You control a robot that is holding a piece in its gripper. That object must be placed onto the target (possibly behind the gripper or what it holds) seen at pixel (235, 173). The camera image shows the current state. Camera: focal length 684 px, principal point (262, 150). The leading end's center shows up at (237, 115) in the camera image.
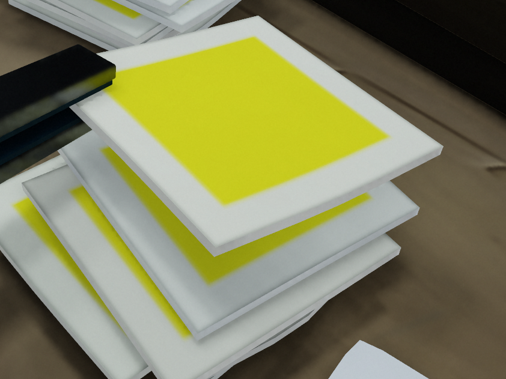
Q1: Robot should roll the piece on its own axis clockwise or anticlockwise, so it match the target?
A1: clockwise
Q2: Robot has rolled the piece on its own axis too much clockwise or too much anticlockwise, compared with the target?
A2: anticlockwise
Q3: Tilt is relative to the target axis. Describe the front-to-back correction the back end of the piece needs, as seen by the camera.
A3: Leaning toward the camera
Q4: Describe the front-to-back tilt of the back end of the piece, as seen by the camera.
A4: Leaning away from the camera
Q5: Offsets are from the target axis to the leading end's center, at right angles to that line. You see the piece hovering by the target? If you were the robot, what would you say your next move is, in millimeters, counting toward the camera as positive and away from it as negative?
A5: +6.0 mm
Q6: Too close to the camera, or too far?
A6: Too far.
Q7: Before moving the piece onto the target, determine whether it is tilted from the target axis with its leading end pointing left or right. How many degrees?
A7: 3 degrees left
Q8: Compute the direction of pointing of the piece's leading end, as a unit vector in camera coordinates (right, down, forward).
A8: [-0.15, 0.77, 0.62]
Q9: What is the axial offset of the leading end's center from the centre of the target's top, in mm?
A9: 24.1
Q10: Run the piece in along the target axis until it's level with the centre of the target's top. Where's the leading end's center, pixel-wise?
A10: (233, 162)
